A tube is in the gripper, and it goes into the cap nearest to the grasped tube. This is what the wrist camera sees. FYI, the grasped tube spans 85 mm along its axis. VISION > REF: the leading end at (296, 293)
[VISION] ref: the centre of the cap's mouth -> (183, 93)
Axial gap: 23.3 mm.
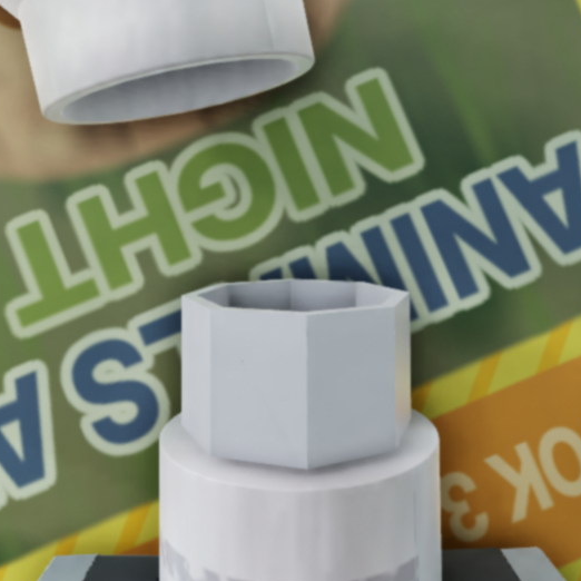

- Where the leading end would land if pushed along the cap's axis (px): (248, 78)
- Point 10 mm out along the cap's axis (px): (204, 184)

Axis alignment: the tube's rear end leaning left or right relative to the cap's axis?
Left
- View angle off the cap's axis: 80°
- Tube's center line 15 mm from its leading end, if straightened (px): (328, 433)
